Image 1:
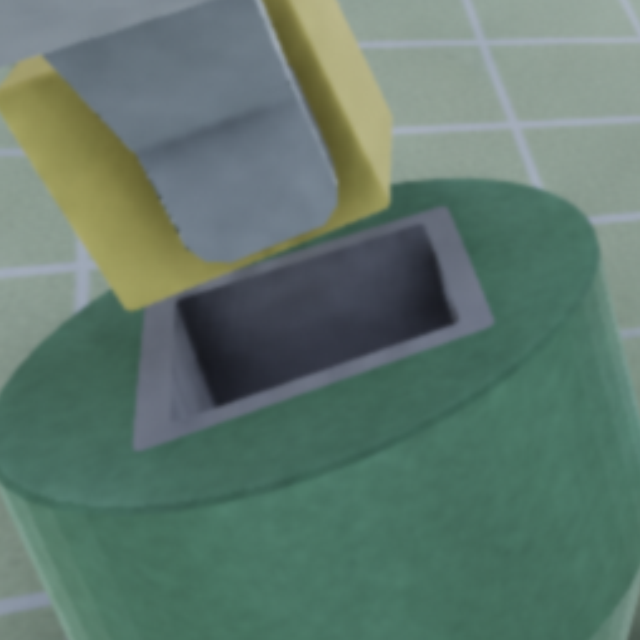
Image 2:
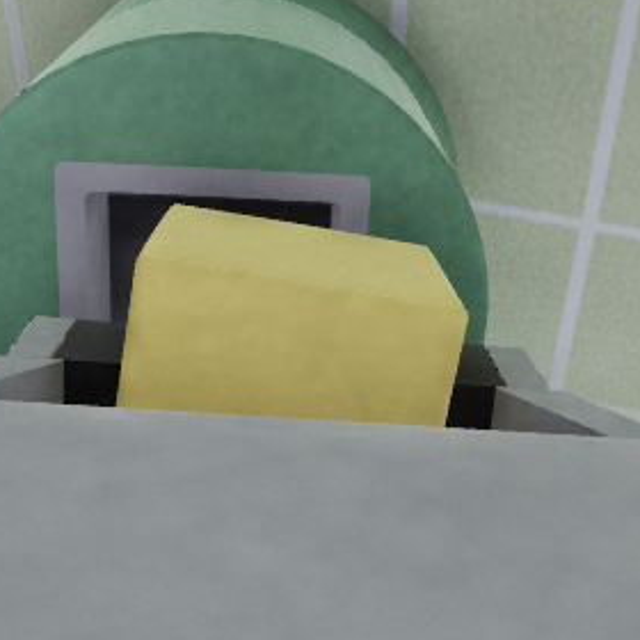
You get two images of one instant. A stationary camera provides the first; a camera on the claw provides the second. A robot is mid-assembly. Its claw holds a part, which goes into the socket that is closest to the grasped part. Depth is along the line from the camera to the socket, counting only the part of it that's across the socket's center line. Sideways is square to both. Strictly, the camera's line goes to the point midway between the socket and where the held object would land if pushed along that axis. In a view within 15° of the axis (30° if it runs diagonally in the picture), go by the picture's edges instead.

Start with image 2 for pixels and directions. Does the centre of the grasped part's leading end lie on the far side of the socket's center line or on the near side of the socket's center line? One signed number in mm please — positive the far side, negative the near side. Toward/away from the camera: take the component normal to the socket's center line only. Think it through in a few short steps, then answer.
Image 2: leading end at [279, 350], socket at [211, 315]
Image 1: leading end at [273, 207], socket at [311, 311]
Let g be the gap along the axis, d the offset away from image 2's camera, and s the offset to the right in image 2
s ≈ 9.7 mm
In image 2 it looks 3.2 mm out along the axis: 0.41 g + 0.91 d - 0.07 s = 3.2
In image 1 it looks 15.8 mm out along the axis: 0.9 g - 0.05 d + 0.44 s = 15.8
Solving: g = 12.7 mm, d = -1.5 mm
Answer: -1.5

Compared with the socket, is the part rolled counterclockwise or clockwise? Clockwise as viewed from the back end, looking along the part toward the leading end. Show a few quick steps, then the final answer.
Across its leading end, its midline runs from [151, 330] to [404, 370]
Matched to the socket, that would run from [150, 346] to [406, 354]
So it's rolled about 7° clockwise
Answer: clockwise

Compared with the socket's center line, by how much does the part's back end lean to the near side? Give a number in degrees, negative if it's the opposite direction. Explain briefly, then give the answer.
Leading end at [279, 350]
20 mm back along its center line: [281, 400]
If it were straight, that would be at [278, 425]
The difference has a component of 23.8 px to the near side
At about 7.69 px/mm, that's 23.8 / 7.69 = 3.1 mm
Its back end leans asin(3.1 / 20) = 9° that way, so its leading end points to the far side
Answer: 9

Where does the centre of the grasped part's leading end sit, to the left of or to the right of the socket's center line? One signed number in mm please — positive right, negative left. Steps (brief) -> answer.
Leading end at [279, 350], socket at [211, 315]
Gap along the axis ≈ 12.8 mm
Pushed straight in, it lands at [279, 312]
Its miss has a component of 67.9 px right
Scale that way ≈ 6.99 px/mm
Offset = 67.9 / 6.99 = 9.7 mm
Answer: 9.7
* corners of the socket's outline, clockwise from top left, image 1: [174, 300], [424, 221], [460, 322], [169, 424]
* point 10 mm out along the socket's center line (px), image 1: [290, 249]
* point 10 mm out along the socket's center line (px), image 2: [206, 345]
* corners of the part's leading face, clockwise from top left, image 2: [171, 200], [429, 244], [379, 489], [132, 453]
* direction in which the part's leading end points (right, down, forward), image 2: [-0.06, -0.22, 0.97]
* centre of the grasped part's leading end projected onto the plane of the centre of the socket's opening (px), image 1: [299, 283]
